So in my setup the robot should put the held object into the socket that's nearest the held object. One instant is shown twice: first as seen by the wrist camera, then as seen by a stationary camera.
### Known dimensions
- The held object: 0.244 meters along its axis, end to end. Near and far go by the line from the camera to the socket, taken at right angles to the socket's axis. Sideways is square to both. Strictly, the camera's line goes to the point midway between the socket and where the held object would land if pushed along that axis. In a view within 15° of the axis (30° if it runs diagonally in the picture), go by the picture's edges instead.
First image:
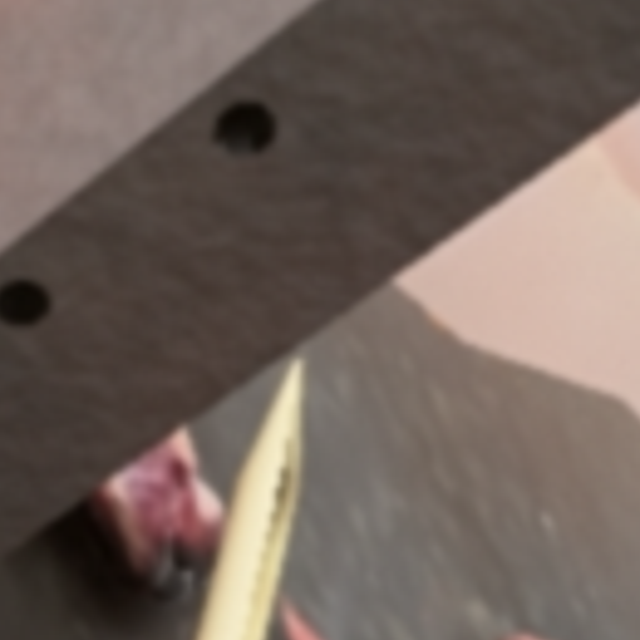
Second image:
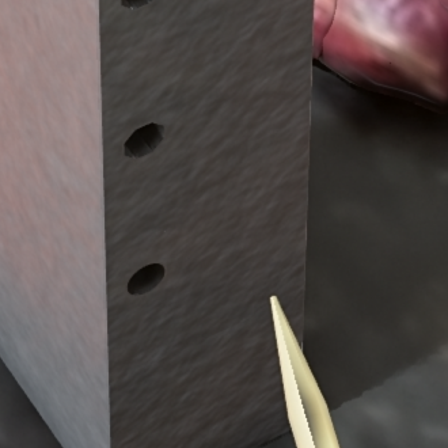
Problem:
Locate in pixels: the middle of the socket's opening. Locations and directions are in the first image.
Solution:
(245, 129)
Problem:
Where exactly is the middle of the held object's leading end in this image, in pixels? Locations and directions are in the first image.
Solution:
(298, 362)
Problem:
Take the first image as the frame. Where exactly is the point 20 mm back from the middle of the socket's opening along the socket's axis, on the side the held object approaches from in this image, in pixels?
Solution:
(283, 268)
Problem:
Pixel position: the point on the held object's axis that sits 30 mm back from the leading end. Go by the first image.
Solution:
(235, 618)
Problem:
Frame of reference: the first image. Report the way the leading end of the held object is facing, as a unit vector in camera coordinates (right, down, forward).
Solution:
[0.17, -0.71, 0.68]
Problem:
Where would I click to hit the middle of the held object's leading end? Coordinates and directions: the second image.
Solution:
(273, 297)
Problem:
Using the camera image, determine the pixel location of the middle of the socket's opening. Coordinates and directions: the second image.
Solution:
(144, 140)
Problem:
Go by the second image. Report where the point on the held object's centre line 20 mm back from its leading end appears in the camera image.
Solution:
(316, 440)
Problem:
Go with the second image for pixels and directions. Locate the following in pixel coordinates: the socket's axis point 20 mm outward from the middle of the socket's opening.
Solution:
(223, 246)
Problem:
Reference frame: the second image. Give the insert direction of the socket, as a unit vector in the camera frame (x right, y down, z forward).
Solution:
[-0.52, -0.66, 0.55]
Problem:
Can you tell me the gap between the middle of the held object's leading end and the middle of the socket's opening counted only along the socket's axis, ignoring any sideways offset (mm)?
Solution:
28.9 mm
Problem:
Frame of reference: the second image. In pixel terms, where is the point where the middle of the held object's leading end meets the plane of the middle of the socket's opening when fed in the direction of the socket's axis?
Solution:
(158, 144)
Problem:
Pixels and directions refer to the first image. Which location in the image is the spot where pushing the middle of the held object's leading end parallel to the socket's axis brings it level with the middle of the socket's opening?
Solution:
(242, 154)
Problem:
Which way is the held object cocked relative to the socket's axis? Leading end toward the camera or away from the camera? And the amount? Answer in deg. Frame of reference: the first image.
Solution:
away, 8 degrees
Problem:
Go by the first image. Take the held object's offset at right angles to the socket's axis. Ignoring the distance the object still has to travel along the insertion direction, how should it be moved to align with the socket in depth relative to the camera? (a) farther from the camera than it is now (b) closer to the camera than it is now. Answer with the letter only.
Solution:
b
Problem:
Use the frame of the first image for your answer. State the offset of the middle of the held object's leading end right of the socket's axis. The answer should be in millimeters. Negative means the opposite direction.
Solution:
-0.9
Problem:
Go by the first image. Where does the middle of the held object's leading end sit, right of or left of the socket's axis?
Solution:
left
